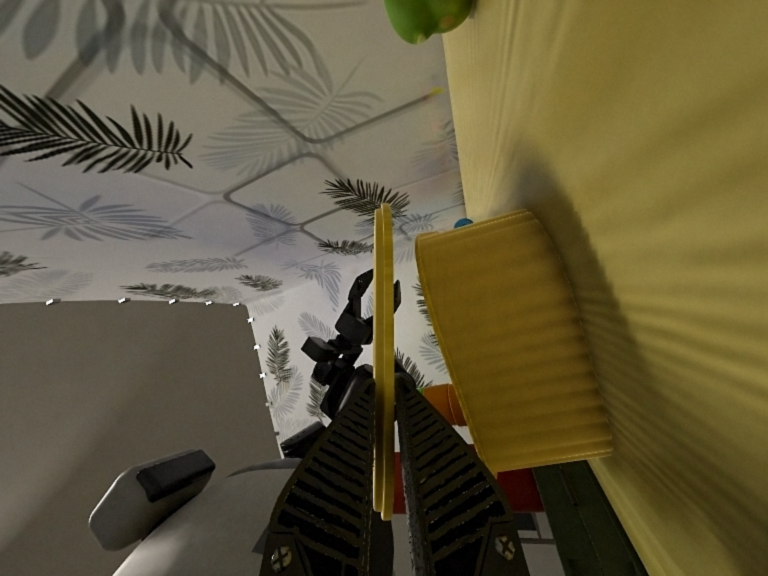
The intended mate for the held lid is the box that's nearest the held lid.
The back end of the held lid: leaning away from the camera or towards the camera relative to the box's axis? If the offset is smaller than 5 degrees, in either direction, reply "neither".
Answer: towards

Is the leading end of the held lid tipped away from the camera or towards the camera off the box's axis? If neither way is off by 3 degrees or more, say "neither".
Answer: away

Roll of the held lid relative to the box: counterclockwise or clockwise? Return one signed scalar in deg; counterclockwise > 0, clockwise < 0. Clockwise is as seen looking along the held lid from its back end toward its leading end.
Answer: 19

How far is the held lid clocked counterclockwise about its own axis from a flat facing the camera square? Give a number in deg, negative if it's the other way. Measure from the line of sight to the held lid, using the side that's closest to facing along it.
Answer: -2

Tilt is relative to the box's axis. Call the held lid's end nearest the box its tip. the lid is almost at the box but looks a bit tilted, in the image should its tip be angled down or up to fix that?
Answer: its tip should be angled up.

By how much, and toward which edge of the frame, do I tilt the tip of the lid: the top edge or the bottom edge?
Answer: 14° toward the top edge

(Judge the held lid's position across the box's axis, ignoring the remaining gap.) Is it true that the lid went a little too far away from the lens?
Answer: No

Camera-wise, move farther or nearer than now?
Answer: Farther

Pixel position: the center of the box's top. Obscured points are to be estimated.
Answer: [456, 315]

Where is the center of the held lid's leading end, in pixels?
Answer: [382, 338]

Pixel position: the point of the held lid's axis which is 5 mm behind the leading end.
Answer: [376, 338]

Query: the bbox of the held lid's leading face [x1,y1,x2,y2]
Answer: [378, 204, 394, 518]

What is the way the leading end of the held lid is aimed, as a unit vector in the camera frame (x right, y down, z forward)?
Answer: [1.00, 0.01, 0.04]

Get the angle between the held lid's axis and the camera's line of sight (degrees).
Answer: 88 degrees

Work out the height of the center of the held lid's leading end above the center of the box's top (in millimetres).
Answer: 65.4 mm

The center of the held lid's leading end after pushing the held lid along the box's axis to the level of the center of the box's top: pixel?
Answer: [453, 320]

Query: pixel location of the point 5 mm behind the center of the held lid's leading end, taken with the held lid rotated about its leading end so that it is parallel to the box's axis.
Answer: [377, 339]
